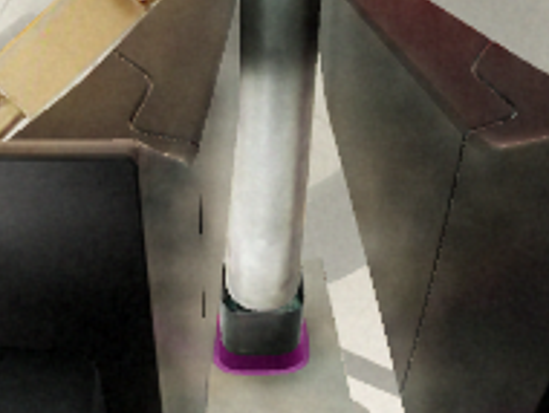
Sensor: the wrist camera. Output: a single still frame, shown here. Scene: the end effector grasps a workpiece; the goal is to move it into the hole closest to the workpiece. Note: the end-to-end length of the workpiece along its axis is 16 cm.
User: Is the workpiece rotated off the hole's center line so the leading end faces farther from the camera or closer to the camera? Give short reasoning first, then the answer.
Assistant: If it were straight, the workpiece would be seen about 42° from end-on
It's seen about 35° from end-on
Its tail end leans 42 - 35 = 7° closer to the camera, so its leading end points farther from the camera
So: farther
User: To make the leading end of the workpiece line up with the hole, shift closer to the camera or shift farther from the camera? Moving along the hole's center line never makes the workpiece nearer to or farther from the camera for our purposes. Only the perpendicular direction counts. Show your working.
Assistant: Leading end at [260, 329], hole at [260, 340]
Gap along the axis ≈ 0.9 mm
Pushed straight in, it lands at [260, 332]
Its miss has a component of 7.8 px farther from the camera
Scale that way ≈ 3.94 px/mm
Offset = 7.8 / 3.94 = 2.0 mm
So: closer
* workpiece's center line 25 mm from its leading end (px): [264, 242]
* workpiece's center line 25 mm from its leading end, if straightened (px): [264, 231]
